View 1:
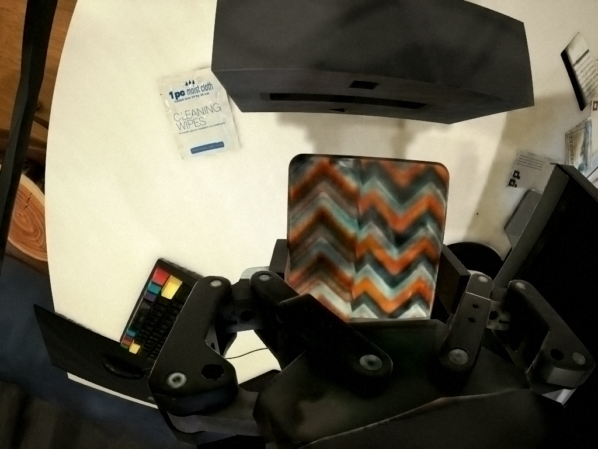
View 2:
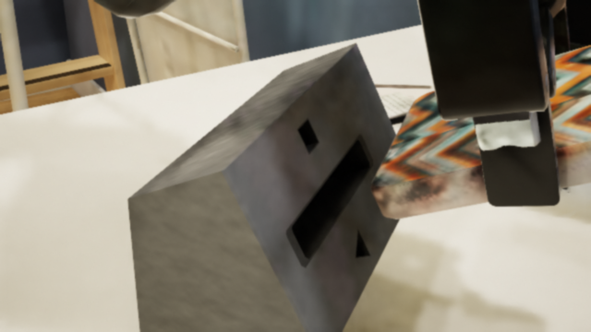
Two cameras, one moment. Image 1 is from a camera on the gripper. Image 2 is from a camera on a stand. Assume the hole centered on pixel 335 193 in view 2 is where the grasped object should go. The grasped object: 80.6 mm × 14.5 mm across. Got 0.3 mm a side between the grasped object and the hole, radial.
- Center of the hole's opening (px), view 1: (350, 99)
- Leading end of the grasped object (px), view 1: (371, 157)
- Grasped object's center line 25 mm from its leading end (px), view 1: (369, 207)
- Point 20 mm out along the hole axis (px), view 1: (350, 137)
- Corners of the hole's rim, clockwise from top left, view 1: (269, 93), (428, 104), (416, 109), (270, 100)
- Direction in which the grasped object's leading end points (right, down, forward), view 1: [0.03, -0.98, -0.19]
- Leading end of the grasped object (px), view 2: (399, 153)
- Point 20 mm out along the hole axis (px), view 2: (377, 182)
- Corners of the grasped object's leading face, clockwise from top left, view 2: (413, 97), (425, 125), (381, 220), (366, 188)
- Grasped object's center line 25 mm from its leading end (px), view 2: (456, 139)
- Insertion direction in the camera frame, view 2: [-0.82, 0.23, 0.52]
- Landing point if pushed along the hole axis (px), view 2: (337, 170)
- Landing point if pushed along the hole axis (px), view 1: (371, 98)
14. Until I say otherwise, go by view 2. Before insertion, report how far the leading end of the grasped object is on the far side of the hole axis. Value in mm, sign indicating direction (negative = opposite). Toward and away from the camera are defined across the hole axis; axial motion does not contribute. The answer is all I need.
6.6
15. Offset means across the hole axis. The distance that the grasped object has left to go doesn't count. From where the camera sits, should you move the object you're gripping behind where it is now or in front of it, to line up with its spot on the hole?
In front
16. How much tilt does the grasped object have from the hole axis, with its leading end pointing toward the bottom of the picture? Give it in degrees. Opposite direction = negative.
-1.2
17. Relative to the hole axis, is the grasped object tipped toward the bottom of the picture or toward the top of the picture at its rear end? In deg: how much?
1.2° down
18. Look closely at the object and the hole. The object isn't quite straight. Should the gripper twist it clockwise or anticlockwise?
clockwise
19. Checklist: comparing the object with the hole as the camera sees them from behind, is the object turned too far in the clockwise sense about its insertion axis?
No
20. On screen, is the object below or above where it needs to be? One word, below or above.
above
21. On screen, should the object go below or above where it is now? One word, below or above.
below
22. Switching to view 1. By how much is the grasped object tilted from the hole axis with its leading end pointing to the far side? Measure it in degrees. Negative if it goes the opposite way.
-0.6
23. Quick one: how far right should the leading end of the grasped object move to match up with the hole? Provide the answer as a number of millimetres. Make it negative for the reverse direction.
-10.9
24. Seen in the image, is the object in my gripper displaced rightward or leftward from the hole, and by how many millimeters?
Rightward, 10.9 mm
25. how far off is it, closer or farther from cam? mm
closer, 3.8 mm
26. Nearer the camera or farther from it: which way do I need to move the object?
Farther from it.
